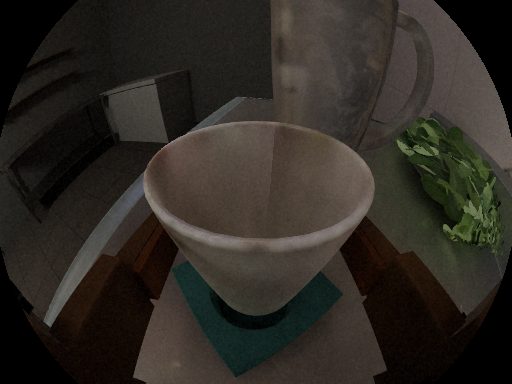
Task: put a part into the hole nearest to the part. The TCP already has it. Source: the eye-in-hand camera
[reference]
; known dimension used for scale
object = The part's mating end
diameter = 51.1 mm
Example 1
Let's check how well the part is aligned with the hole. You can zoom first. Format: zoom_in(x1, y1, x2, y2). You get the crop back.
zoom_in(130, 70, 430, 370)
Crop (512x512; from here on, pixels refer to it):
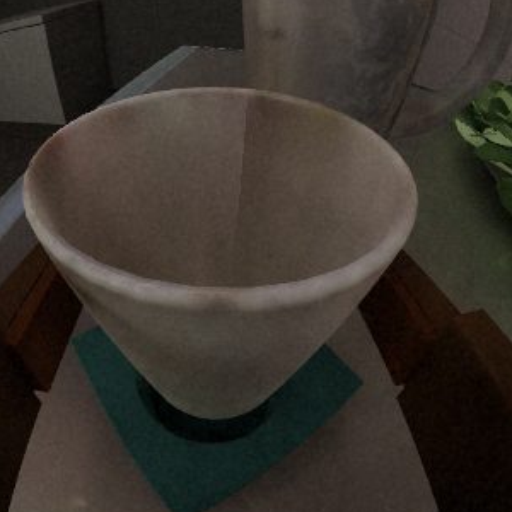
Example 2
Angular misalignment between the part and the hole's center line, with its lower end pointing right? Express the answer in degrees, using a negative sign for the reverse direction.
0
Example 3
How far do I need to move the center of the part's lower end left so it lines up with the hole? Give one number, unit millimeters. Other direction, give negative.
2
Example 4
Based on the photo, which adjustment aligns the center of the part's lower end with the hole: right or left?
Left
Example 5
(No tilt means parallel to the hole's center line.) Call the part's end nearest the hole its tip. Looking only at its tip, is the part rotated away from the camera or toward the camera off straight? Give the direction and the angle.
Toward the camera, 6°
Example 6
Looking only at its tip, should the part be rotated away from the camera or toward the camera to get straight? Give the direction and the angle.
Away from the camera, 6°
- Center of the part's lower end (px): (215, 357)
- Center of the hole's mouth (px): (210, 369)
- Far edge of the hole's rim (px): (212, 304)
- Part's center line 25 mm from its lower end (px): (216, 318)
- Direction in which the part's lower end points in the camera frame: [-0.01, 0.79, 0.61]
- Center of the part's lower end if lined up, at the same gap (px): (210, 357)
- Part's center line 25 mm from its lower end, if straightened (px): (216, 327)
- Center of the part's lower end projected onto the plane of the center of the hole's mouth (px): (214, 368)
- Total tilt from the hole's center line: 6°
